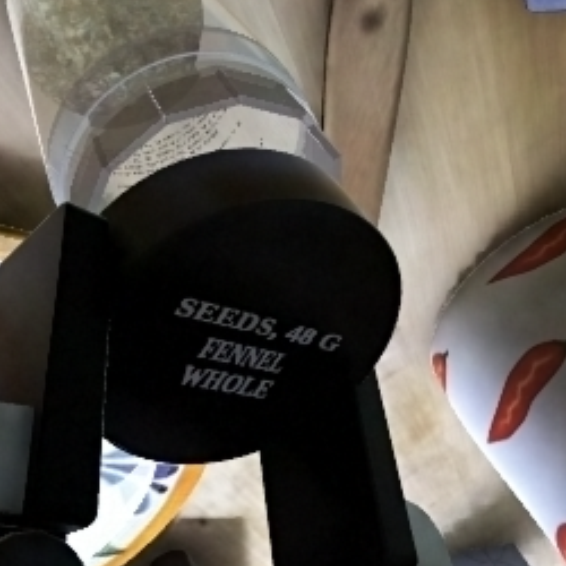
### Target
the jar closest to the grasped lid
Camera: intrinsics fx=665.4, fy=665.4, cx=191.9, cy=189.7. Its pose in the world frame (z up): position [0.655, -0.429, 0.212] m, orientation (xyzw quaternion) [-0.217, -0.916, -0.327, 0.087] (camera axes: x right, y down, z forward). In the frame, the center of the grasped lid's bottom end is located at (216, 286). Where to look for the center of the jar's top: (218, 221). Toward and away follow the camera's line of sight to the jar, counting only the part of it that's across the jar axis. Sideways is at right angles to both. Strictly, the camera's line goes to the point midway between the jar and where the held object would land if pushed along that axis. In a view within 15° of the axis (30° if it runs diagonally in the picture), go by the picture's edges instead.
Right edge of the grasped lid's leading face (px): (355, 213)
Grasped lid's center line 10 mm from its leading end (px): (239, 332)
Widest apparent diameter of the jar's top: 276 px
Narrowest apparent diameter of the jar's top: 202 px
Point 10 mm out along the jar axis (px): (242, 264)
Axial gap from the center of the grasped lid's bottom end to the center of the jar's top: 4.6 mm
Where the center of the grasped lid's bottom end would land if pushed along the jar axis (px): (207, 266)
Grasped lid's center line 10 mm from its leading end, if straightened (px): (240, 335)
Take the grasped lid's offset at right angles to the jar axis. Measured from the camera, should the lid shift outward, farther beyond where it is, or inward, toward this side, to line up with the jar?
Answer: Inward
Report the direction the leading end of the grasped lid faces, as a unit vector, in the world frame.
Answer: [0.01, 0.07, -1.00]
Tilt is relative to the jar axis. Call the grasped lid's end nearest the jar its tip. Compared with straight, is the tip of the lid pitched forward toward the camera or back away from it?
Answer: The tip is pitched back away from the camera.
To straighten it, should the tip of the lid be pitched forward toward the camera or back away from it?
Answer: The tip should be pitched forward toward the camera.
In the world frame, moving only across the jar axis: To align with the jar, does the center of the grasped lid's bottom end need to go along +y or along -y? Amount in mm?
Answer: -y, 7.6 mm
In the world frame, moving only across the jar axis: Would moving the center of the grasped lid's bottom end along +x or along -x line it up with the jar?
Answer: -x
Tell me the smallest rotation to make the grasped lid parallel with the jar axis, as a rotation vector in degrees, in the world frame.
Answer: [-4, 1, 0]
